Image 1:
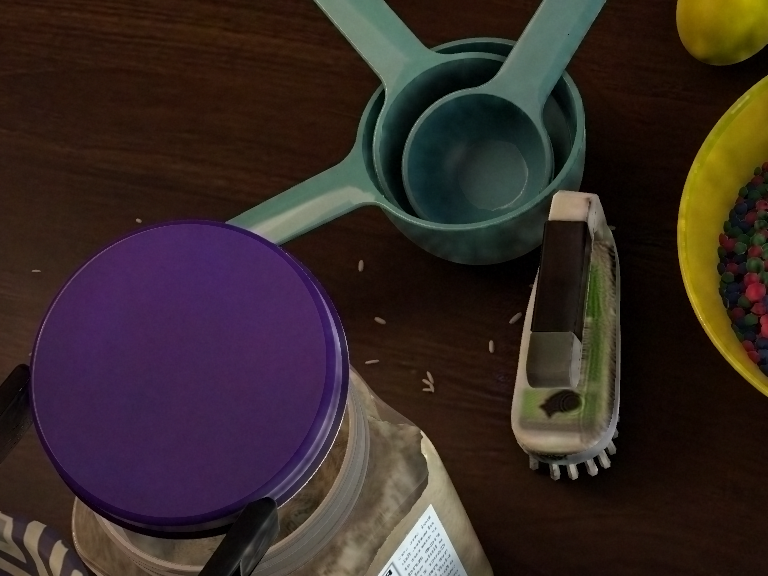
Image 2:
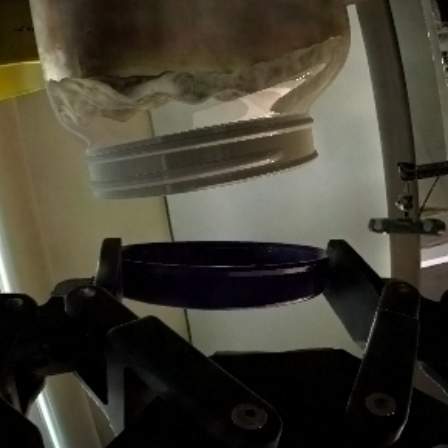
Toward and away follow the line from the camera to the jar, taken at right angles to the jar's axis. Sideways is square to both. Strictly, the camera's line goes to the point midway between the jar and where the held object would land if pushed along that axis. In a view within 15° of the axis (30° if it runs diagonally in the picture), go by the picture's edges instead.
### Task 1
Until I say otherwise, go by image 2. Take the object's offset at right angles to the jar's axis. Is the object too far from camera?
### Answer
Yes
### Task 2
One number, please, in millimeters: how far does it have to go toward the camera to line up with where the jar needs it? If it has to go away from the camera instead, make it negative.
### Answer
+4.3 mm
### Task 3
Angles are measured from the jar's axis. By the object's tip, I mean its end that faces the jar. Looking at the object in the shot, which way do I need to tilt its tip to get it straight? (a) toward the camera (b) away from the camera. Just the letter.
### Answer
a
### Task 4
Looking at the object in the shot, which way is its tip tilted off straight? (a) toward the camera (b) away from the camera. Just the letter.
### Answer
b
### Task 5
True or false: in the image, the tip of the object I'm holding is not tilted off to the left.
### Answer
True
